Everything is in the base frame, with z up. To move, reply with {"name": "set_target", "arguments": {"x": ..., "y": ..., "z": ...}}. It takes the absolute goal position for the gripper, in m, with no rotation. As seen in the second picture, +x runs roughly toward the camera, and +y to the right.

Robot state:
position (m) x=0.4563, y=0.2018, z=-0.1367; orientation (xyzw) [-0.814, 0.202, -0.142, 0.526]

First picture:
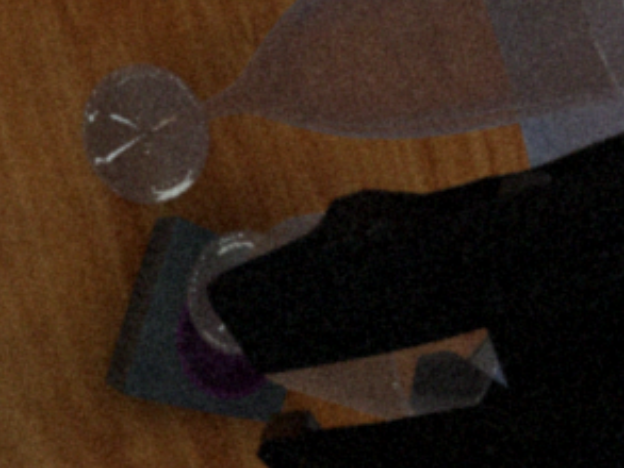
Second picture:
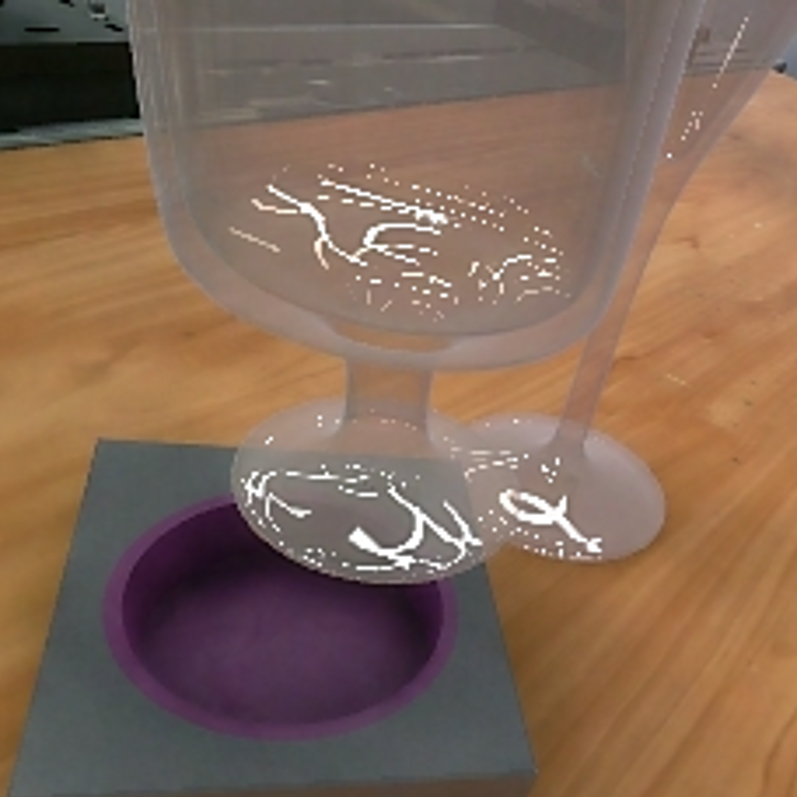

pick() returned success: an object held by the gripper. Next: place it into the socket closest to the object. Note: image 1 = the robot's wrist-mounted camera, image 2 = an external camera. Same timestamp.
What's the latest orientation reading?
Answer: [-0.814, 0.202, -0.142, 0.526]
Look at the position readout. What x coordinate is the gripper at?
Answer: 0.4563 m
